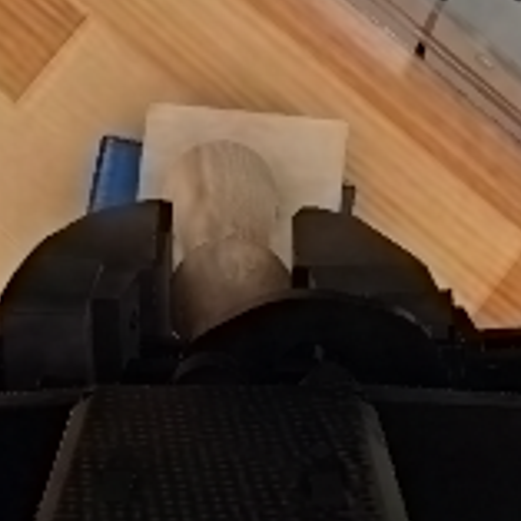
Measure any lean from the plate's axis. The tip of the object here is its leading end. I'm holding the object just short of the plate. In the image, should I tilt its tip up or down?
Down

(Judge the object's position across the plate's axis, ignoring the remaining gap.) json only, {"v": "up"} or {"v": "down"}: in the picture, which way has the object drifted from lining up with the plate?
{"v": "up"}

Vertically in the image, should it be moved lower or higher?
Lower

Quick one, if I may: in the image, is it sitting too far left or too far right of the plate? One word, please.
left

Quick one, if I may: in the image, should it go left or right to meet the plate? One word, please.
right

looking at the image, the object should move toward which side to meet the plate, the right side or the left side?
the right side
